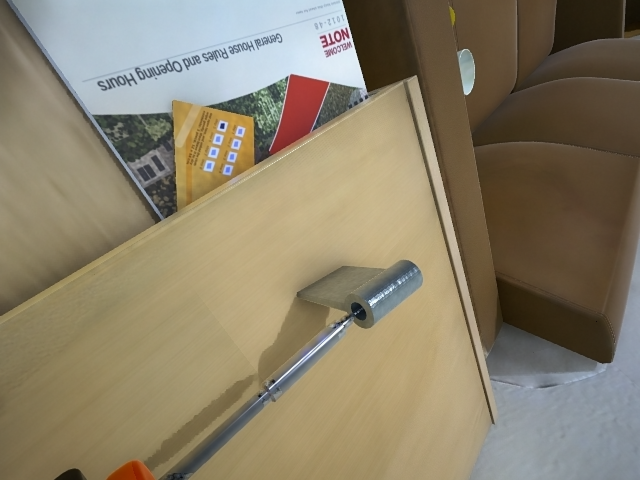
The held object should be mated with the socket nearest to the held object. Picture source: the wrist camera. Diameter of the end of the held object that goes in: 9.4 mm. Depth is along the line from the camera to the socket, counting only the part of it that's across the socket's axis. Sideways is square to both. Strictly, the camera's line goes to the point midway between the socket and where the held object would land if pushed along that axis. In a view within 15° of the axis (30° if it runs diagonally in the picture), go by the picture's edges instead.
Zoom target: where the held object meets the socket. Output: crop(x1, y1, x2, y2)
crop(280, 260, 380, 360)
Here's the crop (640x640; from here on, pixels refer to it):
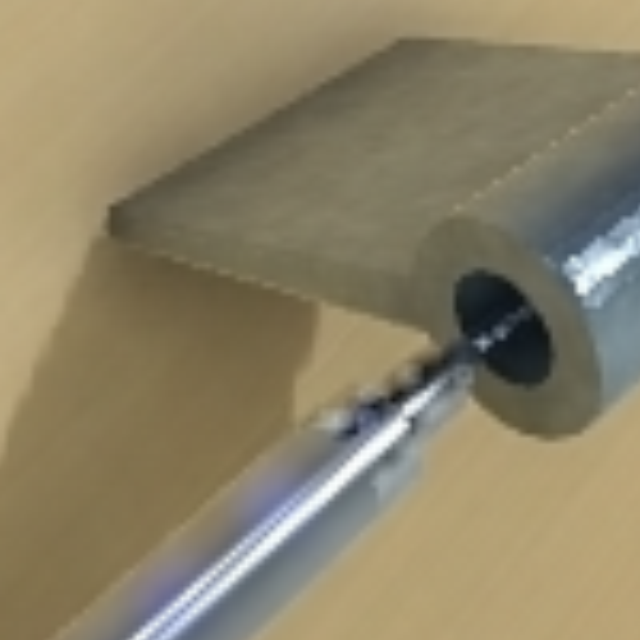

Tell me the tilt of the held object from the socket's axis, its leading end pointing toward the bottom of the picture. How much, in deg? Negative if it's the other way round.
-5

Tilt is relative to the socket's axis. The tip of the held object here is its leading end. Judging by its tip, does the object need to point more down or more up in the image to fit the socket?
down
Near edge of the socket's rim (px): (534, 306)

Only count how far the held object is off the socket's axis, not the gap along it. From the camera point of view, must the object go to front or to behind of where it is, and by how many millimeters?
To behind, 2.4 mm
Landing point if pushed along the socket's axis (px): (514, 316)
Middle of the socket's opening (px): (502, 329)
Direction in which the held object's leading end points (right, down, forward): [0.69, -0.44, 0.57]
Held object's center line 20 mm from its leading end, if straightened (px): (301, 473)
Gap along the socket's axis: 4.9 mm
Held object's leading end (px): (475, 345)
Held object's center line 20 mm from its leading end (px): (310, 496)
